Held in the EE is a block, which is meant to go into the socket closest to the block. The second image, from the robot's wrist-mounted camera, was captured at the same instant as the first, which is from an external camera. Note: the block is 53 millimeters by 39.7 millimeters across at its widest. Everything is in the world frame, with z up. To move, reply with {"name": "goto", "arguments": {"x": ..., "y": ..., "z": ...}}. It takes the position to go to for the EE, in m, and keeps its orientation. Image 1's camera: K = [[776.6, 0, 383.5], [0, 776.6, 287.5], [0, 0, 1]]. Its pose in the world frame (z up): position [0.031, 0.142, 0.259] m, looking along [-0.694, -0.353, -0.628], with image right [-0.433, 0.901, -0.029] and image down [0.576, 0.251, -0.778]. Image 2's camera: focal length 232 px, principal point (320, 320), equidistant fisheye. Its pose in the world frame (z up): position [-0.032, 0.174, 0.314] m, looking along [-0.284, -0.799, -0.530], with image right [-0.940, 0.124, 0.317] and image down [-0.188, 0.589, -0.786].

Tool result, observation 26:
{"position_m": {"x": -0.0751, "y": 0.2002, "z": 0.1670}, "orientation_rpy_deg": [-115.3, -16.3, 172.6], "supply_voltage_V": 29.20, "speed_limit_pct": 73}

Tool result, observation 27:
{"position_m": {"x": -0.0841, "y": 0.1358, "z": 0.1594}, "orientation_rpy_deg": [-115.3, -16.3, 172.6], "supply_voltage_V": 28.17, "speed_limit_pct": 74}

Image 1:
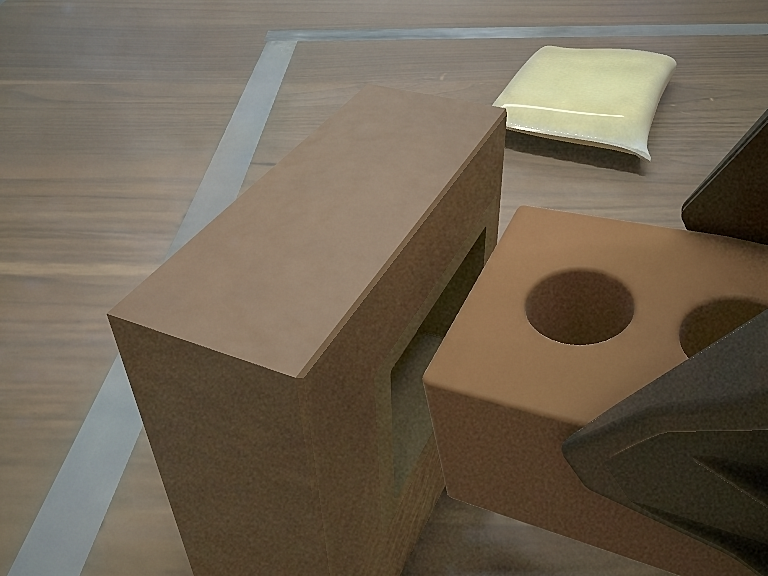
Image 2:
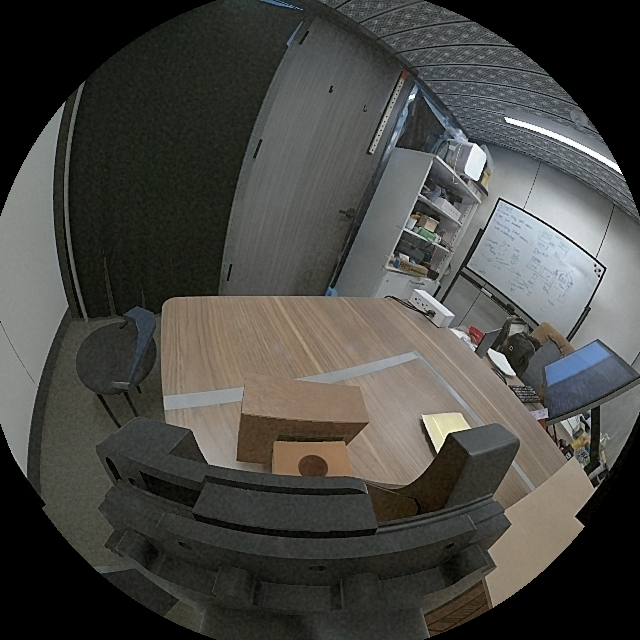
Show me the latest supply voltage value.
28.17 V

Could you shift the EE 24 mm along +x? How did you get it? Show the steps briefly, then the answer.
Now at {"x": -0.0841, "y": 0.1358, "z": 0.1594}
Move by {"x": 0.0240, "y": 0.0000, "z": 0.0000}
x: -0.0841 + 0.0240 = -0.0601
y: 0.1358 + 0.0000 = 0.1358
z: 0.1594 + 0.0000 = 0.1594
Answer: {"name": "goto", "arguments": {"x": -0.0601, "y": 0.1358, "z": 0.1594}}

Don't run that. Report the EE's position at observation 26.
{"x": -0.0751, "y": 0.2002, "z": 0.1670}
